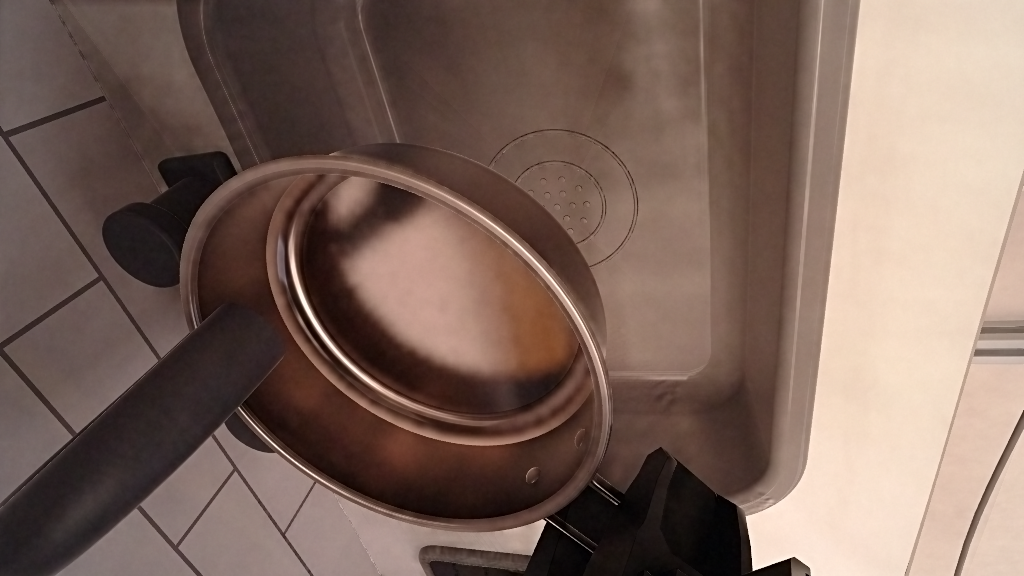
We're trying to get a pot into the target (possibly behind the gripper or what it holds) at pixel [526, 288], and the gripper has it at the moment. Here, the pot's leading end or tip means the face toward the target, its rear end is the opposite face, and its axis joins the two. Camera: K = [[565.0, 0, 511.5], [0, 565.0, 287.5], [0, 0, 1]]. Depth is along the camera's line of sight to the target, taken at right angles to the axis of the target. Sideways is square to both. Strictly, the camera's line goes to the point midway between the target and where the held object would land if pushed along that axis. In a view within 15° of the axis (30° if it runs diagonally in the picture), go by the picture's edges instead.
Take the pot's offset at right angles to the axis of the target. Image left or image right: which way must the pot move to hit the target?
Image right

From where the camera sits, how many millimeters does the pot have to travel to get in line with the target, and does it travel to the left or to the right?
22 mm, to the right

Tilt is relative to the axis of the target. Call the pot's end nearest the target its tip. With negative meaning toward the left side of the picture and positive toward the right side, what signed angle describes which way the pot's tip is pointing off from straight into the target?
+3°

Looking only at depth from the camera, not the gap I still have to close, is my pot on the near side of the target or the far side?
It's on the near side.

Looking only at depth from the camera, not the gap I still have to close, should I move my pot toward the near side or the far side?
Toward the far side.
